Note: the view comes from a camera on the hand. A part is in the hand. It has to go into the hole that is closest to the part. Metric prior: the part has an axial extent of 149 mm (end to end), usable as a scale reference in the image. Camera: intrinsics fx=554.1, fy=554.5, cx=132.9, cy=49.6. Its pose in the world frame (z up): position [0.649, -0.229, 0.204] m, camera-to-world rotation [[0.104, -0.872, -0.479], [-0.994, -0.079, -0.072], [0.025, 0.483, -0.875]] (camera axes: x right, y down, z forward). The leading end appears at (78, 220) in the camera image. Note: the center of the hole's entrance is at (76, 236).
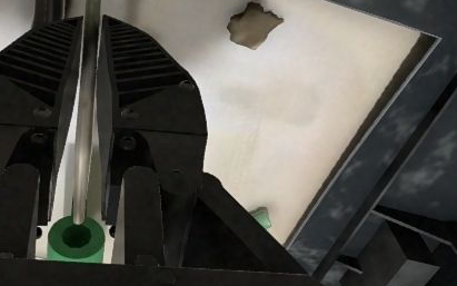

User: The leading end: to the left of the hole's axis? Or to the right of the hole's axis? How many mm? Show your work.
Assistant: Leading end at (78, 220), hole at (76, 236)
Gap along the axis ≈ 0.5 mm
Pushed straight in, it lands at (78, 221)
Its miss has a component of 0.5 px right
Scale that way ≈ 2.59 px/mm
Offset = 0.5 / 2.59 = 0.2 mm
Answer: 0.2 mm right
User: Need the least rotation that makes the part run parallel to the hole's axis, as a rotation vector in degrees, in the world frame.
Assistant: [0, 0, 0]
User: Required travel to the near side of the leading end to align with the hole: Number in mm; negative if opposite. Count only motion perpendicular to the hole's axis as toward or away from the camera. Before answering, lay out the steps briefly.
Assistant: Leading end at (78, 220), hole at (76, 236)
Gap along the axis ≈ 0.5 mm
Pushed straight in, it lands at (78, 221)
Its miss has a component of 14.6 px to the far side
Scale that way ≈ 1.99 px/mm
Offset = 14.6 / 1.99 = 7.3 mm
Answer: +7.3
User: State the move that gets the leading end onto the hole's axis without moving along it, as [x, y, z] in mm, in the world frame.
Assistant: [0.0, 0.2, 7.3]
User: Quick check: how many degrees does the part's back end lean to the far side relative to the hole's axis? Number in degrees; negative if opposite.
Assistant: 0
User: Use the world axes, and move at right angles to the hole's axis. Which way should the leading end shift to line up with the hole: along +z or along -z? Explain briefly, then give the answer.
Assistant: Move right ≈ -0.2 mm, along [0.00, -1.00, 0.00]
Move to the far side ≈ -7.3 mm, along [0.00, 0.00, -1.00]
z: -0.2 × 0.0 + -7.3 × -1.0 = 7.3 mm
Answer: +z
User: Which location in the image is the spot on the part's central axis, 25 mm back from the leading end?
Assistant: (81, 171)
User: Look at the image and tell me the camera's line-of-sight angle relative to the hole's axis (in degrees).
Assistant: 42
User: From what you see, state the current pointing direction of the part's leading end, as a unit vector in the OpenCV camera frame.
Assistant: [-0.10, 0.87, 0.48]
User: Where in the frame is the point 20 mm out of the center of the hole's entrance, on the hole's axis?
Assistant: (79, 196)
